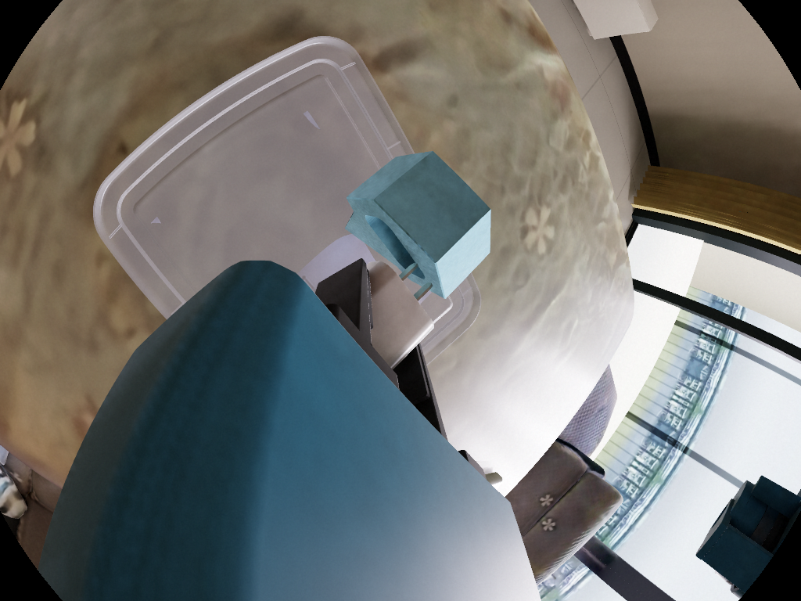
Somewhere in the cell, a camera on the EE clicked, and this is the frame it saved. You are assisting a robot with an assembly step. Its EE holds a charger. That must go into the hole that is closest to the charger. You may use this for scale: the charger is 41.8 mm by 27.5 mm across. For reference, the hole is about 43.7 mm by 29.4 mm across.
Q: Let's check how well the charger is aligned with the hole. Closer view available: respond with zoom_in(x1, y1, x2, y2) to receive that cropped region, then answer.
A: zoom_in(300, 160, 540, 400)
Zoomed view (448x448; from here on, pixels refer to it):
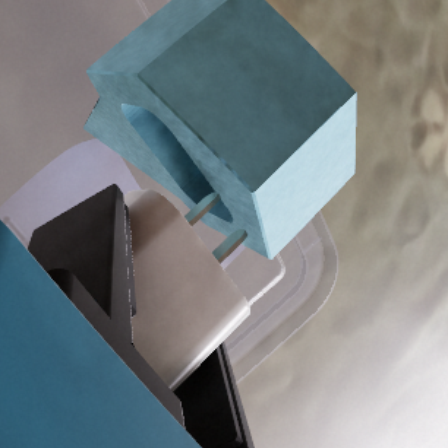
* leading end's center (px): x=231, y=212
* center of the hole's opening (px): x=176, y=163
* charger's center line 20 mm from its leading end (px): x=178, y=262
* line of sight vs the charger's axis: 68.2 degrees
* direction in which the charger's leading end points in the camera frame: [0.70, -0.67, 0.26]
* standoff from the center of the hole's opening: 1 mm
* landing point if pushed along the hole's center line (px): x=234, y=208
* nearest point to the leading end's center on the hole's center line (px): x=173, y=166
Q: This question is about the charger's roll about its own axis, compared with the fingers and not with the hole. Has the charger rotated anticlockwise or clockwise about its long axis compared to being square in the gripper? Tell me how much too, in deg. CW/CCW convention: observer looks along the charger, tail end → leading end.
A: 12.1 degrees anticlockwise
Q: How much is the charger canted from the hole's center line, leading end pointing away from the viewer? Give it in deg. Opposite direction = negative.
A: 7.8
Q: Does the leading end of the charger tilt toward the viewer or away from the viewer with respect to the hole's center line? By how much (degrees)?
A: 7.8 degrees away
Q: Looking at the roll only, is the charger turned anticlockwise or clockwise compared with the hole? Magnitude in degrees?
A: 12.3 degrees anticlockwise
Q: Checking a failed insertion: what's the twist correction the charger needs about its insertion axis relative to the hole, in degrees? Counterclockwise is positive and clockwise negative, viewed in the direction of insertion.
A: -12.3°
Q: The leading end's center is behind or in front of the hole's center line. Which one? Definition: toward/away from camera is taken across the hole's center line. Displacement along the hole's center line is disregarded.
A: in front
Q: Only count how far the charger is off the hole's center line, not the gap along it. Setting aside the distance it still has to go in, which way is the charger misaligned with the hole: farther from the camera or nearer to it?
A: Nearer
